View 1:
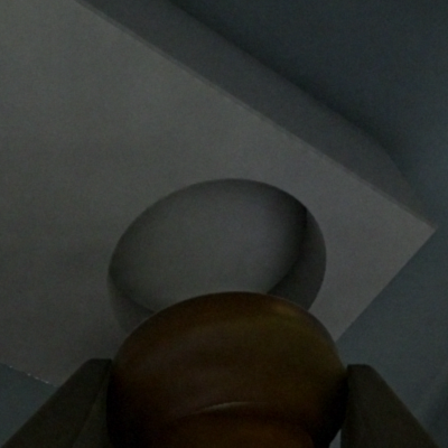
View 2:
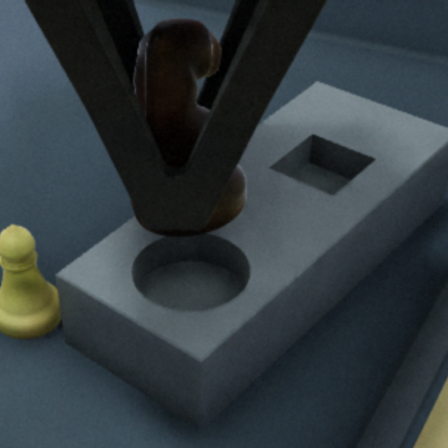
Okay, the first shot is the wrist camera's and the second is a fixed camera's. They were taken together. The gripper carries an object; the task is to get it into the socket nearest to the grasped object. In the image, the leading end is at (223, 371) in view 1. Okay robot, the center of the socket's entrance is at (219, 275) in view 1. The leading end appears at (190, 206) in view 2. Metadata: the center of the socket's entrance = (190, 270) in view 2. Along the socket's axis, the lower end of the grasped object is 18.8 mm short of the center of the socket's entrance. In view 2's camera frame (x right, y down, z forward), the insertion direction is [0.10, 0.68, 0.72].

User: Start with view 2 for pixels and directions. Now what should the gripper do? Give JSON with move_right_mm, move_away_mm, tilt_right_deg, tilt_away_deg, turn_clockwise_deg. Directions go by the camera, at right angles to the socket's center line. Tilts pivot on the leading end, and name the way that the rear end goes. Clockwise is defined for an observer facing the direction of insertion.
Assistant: {"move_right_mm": 0.0, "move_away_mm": -2.9, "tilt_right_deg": 7, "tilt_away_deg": -5, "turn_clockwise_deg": 0}
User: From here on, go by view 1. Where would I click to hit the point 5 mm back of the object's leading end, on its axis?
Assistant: (228, 404)
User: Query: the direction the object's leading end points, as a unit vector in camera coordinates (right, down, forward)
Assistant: [-0.12, -0.55, 0.83]
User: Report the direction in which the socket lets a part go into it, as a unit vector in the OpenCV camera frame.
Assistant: [-0.21, -0.42, 0.88]
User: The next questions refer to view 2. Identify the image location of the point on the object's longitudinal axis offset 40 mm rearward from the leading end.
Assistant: (167, 55)
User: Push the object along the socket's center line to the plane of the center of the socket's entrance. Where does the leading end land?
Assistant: (190, 262)
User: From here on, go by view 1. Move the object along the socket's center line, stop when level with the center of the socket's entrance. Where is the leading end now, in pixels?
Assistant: (198, 278)
